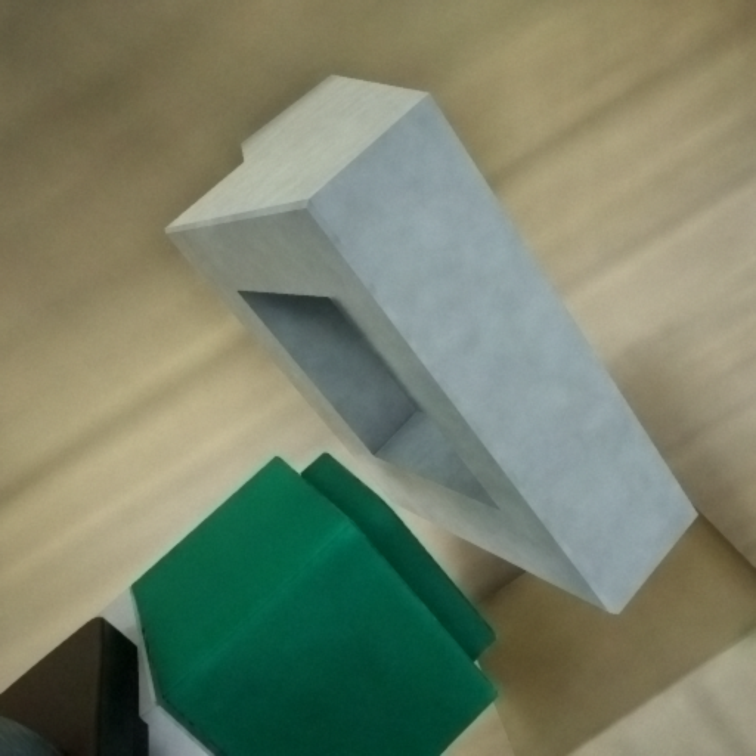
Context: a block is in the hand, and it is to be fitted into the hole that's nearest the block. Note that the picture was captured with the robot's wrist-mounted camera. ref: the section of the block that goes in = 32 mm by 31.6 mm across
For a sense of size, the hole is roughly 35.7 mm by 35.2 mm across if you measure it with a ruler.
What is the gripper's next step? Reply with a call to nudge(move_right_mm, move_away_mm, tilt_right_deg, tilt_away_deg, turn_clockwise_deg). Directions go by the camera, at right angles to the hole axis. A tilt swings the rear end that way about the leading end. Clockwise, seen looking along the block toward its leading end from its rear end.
nudge(-18.6, -3.0, 4, -6, 2)
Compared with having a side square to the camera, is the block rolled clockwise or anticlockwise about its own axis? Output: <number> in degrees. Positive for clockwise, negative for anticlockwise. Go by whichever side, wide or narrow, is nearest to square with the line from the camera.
30
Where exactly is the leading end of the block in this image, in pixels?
(407,539)
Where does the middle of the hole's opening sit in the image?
(358,392)
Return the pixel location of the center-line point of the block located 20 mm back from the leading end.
(295,643)
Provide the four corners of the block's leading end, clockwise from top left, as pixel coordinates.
(320,445), (385,500), (507,646), (423,567)
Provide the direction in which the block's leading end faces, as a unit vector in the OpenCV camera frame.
[0.74, -0.65, 0.16]
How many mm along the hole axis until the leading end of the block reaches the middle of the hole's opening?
9.3 mm
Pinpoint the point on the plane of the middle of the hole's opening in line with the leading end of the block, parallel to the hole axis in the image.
(452,490)
